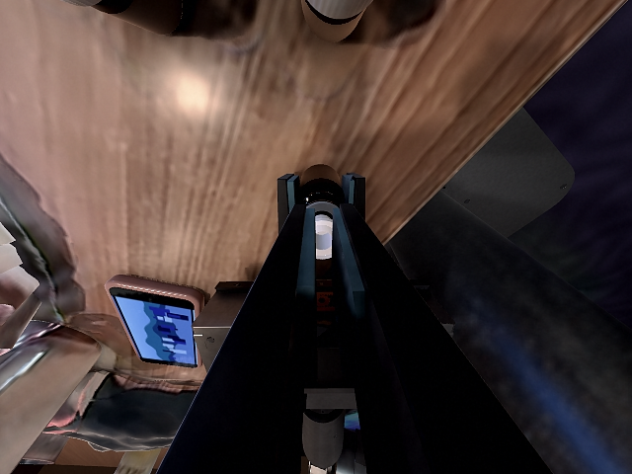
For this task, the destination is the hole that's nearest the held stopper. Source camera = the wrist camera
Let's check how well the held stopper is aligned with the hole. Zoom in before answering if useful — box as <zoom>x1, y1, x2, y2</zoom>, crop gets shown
<zoom>270, 170, 370, 270</zoom>
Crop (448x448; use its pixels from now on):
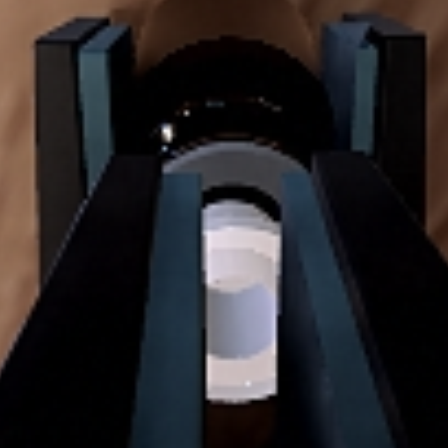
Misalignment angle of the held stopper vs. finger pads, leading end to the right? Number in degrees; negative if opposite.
0
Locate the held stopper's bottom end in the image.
(229, 249)
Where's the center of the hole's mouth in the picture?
(232, 237)
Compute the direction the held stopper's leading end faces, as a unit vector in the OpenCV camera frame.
[-0.01, -0.52, 0.85]
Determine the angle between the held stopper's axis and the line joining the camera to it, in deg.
28 deg
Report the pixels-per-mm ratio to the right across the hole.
10.3
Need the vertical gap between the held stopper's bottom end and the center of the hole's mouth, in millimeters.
2.3 mm
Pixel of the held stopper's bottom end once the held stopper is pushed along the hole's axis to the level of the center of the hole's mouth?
(228, 236)
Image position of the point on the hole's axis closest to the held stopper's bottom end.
(232, 250)
